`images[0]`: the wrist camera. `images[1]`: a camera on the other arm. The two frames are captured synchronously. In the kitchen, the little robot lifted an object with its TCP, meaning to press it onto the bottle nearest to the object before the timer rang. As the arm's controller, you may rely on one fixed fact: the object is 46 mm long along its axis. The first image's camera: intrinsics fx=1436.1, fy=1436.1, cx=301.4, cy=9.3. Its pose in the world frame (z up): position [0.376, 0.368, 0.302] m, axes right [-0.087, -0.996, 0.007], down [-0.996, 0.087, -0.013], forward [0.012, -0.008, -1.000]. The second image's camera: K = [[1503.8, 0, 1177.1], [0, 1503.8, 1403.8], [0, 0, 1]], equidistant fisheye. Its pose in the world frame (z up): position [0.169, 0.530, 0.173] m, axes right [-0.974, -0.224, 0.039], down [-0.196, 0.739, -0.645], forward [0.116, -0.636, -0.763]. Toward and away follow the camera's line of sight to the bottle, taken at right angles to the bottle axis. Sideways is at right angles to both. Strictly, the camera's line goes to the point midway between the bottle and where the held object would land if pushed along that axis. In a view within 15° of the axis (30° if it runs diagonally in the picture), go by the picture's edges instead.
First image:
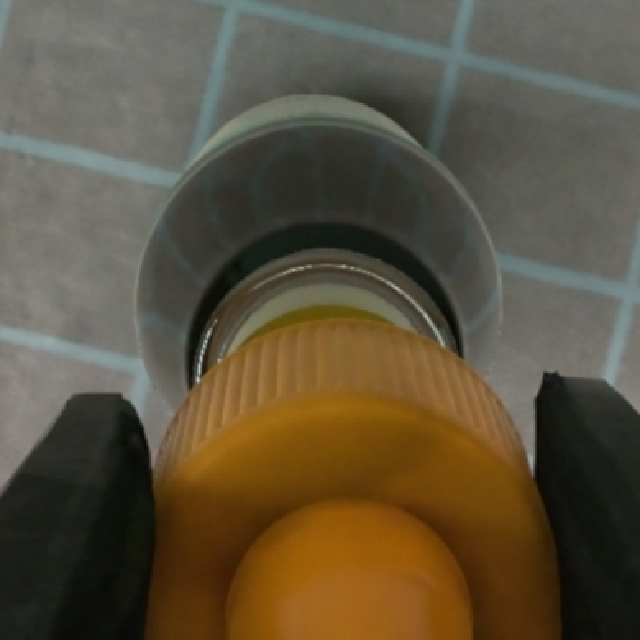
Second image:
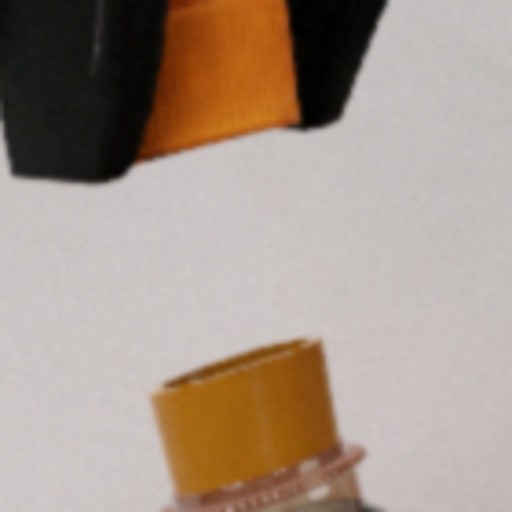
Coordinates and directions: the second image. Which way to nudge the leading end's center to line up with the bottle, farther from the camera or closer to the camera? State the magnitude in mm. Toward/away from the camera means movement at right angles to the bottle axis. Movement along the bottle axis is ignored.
2.1 mm closer
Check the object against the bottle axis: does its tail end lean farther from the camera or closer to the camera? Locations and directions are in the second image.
Closer
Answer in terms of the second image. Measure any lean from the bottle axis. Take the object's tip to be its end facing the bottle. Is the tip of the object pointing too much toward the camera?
No
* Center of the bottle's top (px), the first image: [329, 426]
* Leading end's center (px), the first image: [341, 506]
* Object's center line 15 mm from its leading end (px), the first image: [348, 588]
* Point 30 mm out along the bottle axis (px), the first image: [338, 526]
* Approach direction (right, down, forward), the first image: [-0.01, 0.01, 1.00]
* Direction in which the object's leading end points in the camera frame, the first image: [-0.01, -0.04, 1.00]
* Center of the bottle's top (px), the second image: [234, 363]
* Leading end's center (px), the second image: [187, 150]
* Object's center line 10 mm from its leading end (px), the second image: [180, 83]
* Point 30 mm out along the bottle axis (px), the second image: [200, 163]
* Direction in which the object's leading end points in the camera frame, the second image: [-0.09, 0.63, 0.77]
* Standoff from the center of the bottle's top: 32.6 mm
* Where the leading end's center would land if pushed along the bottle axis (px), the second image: [223, 365]
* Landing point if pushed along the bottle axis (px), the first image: [330, 401]
